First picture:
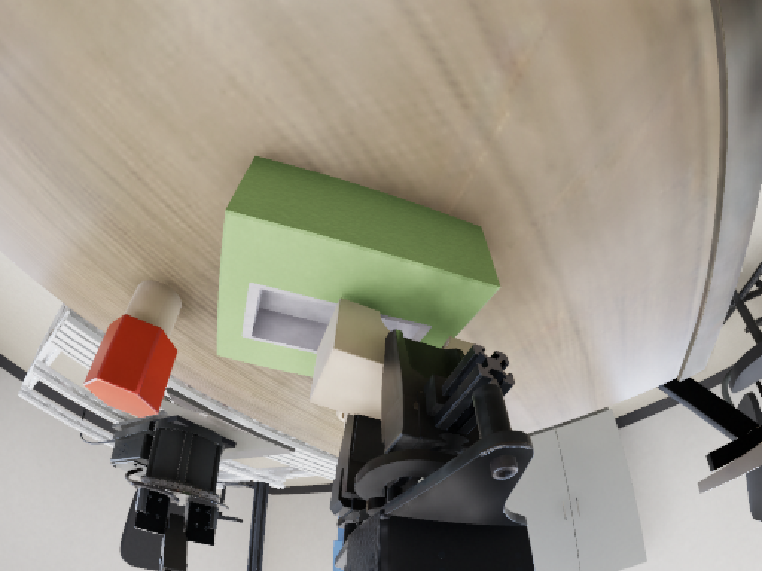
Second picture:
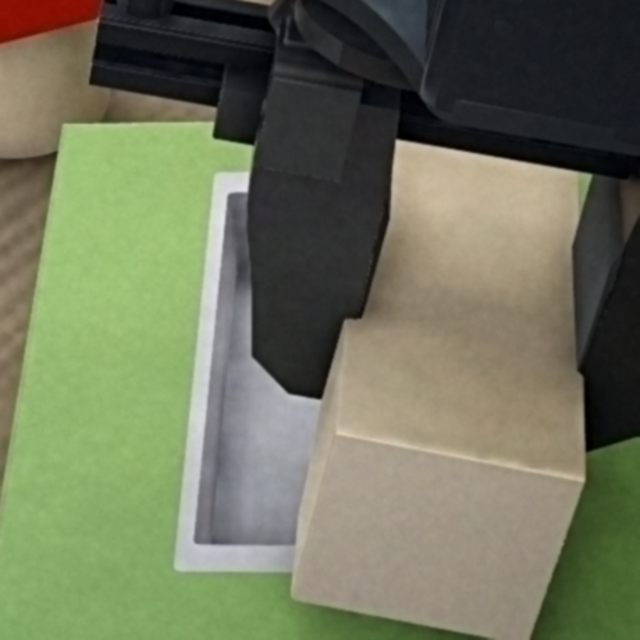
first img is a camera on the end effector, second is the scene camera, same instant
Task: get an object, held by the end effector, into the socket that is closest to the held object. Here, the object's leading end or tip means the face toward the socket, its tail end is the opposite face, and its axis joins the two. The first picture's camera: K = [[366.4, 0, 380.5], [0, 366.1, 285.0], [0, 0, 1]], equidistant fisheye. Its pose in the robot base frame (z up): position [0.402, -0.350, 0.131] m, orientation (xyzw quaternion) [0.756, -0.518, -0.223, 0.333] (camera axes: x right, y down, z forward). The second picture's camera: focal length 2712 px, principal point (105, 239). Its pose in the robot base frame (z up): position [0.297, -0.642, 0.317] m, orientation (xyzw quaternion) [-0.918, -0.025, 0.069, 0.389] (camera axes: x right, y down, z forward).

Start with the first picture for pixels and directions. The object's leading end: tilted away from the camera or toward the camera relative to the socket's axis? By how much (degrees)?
15° away
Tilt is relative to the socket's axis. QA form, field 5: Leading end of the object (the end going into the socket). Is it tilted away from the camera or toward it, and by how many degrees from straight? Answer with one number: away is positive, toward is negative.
15°
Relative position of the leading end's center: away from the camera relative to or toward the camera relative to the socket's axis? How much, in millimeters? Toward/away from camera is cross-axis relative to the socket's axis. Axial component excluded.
3.1 mm toward
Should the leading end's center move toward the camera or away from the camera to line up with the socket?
Away
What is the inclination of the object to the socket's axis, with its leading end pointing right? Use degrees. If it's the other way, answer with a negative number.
+2
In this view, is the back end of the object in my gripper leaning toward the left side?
Yes
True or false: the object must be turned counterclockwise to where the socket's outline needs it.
True
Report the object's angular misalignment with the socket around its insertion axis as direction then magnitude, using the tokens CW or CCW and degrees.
CW 2
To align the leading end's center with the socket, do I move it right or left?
Left
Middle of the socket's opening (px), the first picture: (332, 332)
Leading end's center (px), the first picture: (400, 349)
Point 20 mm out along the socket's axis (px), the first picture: (328, 372)
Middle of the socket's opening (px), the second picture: (335, 357)
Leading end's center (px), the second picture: (417, 453)
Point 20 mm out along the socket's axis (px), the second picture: (327, 256)
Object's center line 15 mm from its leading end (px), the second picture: (442, 367)
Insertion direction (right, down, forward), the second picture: [0.11, 0.72, 0.69]
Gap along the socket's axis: 9.8 mm
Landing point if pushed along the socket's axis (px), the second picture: (419, 501)
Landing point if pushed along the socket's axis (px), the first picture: (399, 330)
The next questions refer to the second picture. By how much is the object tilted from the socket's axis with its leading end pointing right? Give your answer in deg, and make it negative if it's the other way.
-14
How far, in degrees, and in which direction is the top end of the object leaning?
14° to the right
